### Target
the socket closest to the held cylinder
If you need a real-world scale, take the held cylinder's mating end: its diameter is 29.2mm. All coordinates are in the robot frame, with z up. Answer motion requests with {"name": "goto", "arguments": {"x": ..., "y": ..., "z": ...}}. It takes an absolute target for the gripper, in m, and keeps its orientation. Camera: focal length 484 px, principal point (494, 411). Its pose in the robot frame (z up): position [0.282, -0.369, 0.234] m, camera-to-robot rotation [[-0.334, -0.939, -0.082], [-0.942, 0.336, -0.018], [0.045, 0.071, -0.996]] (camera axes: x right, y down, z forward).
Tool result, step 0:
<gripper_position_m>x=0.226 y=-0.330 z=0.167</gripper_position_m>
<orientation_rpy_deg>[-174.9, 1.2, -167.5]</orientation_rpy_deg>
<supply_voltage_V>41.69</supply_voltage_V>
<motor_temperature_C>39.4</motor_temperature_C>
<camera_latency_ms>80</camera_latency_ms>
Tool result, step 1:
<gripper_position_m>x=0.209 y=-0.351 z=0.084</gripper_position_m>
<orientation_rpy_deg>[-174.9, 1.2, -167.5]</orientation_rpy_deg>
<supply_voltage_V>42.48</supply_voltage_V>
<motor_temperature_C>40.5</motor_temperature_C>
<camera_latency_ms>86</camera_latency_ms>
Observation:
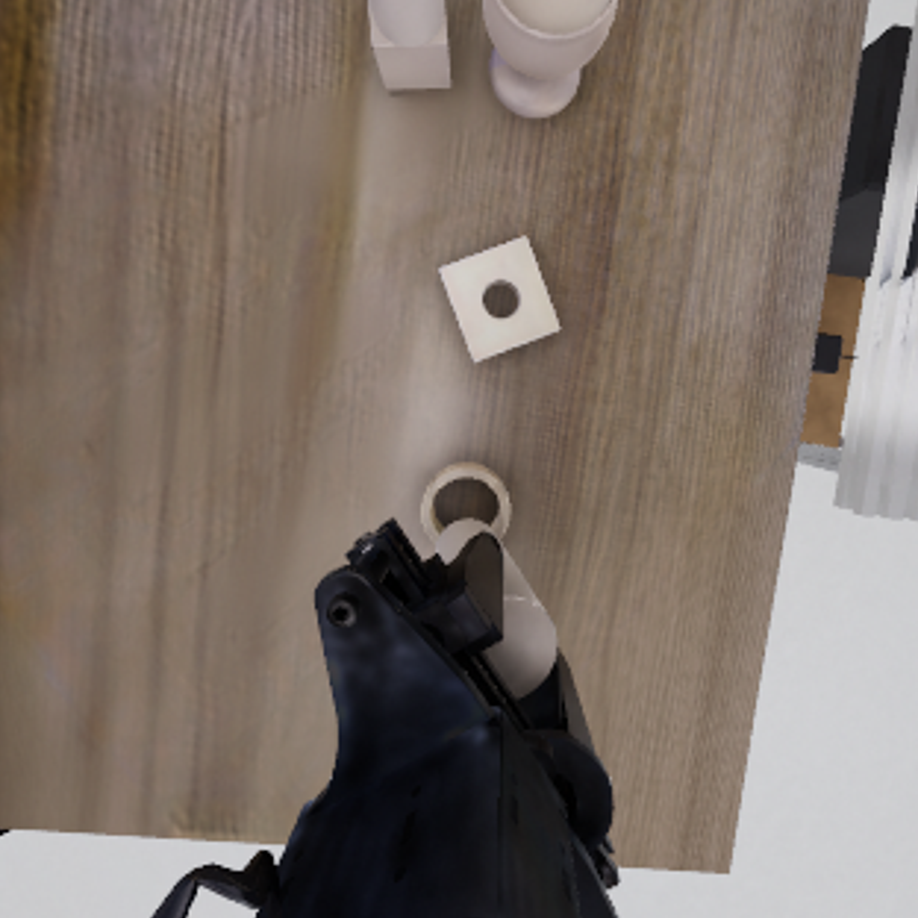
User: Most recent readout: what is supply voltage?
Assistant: 42.48 V
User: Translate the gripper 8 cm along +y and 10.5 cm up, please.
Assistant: {"name": "goto", "arguments": {"x": 0.209, "y": -0.271, "z": 0.189}}
